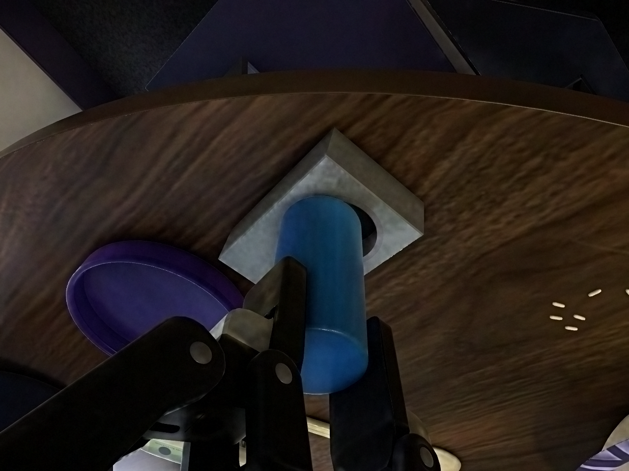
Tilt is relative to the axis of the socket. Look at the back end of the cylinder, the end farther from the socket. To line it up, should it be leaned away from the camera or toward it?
Away

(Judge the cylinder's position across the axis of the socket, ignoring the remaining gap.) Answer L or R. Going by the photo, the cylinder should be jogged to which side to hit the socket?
R

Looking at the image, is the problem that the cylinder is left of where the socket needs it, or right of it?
It's left of it.

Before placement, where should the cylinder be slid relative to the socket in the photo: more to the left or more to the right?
It should be slid more to the right.

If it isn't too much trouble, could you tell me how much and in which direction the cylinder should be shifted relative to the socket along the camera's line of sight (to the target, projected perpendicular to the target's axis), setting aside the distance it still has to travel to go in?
4 mm away from the camera

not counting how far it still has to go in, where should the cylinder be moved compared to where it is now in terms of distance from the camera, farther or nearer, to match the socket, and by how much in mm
farther, 4 mm

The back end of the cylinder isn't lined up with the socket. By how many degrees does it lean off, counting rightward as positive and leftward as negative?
+7°

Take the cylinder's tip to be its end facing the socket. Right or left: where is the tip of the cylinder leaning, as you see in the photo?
left
